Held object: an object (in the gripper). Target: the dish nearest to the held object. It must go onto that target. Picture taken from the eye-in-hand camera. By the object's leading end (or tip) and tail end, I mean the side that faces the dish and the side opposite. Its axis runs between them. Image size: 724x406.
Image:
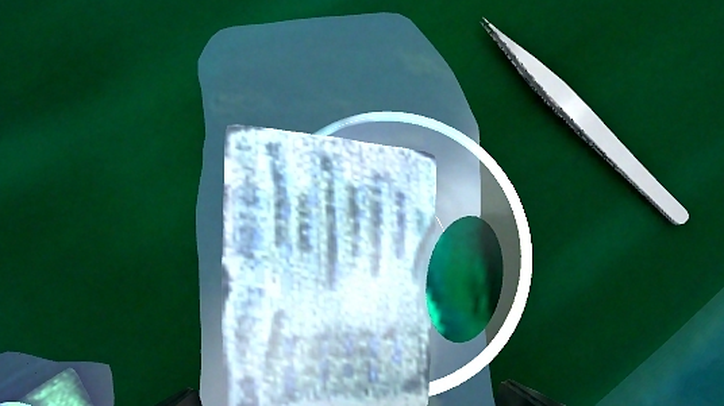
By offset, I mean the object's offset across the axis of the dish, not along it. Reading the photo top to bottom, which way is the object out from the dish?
Toward the top
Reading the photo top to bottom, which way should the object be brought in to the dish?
Toward the bottom
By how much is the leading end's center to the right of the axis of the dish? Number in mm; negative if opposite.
-11.6
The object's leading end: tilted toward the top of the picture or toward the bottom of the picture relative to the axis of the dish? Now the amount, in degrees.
up, 1°
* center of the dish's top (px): (390, 243)
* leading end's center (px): (345, 224)
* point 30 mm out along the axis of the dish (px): (409, 235)
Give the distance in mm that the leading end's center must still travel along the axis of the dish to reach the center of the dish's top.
Hard to tell from nearly end-on: about 0 to 8 mm. A side view would settle it.
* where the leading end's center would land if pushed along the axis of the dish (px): (345, 224)
